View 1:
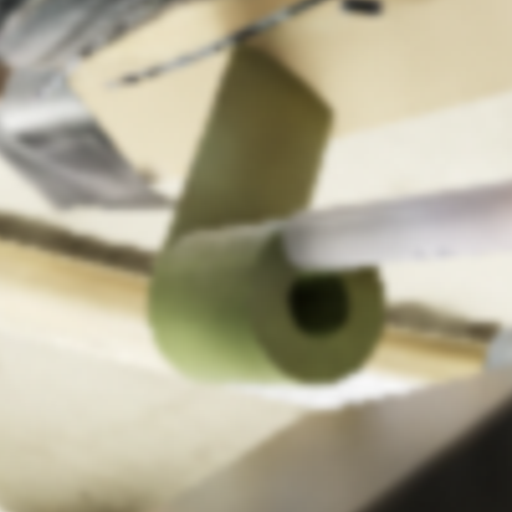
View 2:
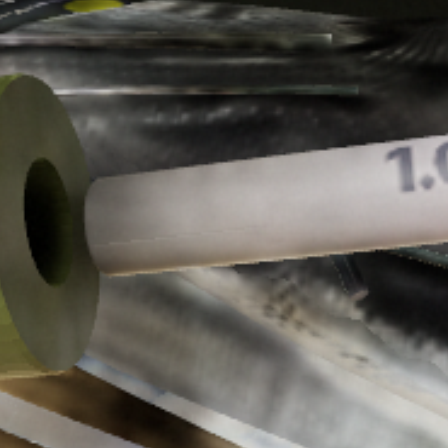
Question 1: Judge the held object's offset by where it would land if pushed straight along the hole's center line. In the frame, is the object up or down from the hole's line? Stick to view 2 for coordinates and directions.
It's down from the line in the frame.
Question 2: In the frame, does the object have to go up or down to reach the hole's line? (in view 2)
It has to go up in the frame.
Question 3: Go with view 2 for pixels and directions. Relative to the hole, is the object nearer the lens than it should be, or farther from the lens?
Farther
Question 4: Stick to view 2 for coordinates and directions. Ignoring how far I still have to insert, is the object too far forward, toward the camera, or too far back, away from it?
It's too far back.
